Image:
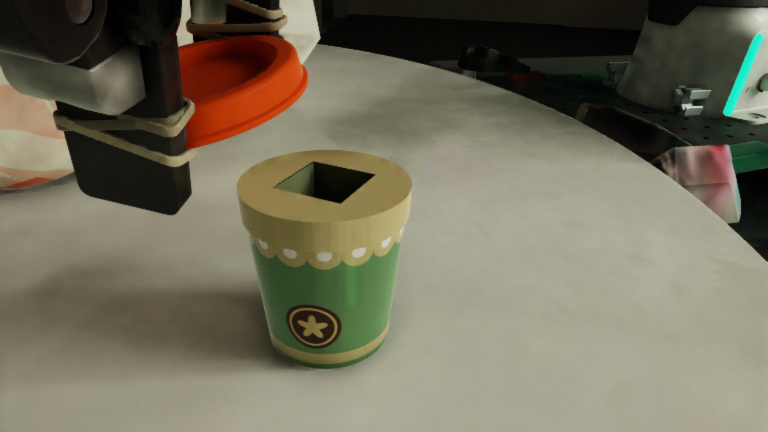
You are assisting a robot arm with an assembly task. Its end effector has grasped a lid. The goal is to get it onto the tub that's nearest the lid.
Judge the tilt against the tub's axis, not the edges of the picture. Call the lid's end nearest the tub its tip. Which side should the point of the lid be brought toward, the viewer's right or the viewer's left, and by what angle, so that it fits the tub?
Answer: The viewer's left, 12°
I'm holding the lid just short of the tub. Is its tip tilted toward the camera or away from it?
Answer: Away from the camera.
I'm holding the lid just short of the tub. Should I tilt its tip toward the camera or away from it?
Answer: Toward the camera.
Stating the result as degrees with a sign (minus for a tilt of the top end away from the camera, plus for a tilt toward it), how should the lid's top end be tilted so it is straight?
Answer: -6°
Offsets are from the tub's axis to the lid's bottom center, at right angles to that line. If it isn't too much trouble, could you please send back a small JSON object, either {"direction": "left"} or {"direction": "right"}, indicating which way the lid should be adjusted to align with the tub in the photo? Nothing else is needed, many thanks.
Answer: {"direction": "right"}
